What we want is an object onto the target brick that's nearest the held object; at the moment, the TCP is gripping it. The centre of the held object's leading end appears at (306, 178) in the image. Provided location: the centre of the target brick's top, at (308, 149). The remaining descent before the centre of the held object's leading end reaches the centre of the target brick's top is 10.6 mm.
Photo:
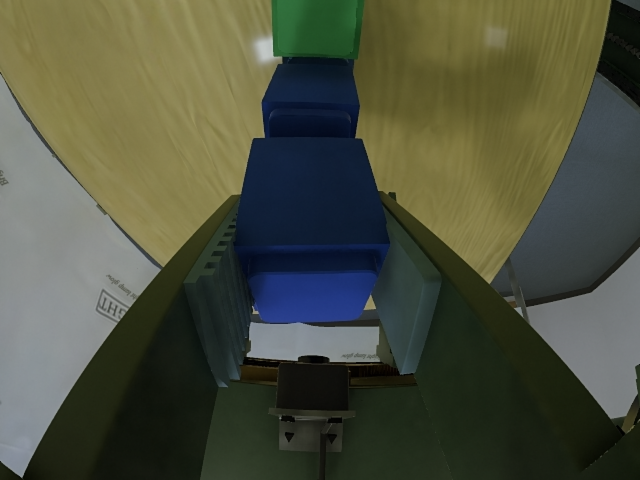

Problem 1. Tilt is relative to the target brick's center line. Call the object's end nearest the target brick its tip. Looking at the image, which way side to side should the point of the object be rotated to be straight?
Right
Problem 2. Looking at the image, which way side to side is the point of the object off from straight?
Left
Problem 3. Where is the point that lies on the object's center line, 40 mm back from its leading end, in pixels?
(311, 289)
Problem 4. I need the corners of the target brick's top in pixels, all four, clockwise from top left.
(266, 114), (353, 117), (344, 180), (272, 177)
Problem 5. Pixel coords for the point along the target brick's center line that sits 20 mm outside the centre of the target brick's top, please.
(305, 189)
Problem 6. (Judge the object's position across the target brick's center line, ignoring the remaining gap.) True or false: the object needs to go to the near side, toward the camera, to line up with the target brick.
True
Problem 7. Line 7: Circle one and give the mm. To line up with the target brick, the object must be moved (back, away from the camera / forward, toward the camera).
Forward, toward the camera, 4.0 mm
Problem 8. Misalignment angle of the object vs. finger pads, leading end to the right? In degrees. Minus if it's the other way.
0
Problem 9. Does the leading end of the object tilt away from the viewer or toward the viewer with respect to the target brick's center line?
Away
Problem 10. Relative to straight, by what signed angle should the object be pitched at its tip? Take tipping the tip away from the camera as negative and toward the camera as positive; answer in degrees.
+2°
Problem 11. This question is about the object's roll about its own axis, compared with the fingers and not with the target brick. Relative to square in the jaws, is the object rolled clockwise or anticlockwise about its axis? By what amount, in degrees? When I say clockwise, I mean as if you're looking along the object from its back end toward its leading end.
Clockwise, 1 degree
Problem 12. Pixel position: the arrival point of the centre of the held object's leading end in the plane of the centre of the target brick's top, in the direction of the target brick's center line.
(308, 158)
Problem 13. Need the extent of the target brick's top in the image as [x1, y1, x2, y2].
[266, 114, 353, 180]
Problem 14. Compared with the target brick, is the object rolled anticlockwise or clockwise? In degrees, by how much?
Clockwise, 1 degree
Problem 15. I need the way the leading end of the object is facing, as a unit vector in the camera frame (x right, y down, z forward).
[-0.06, -0.79, 0.60]
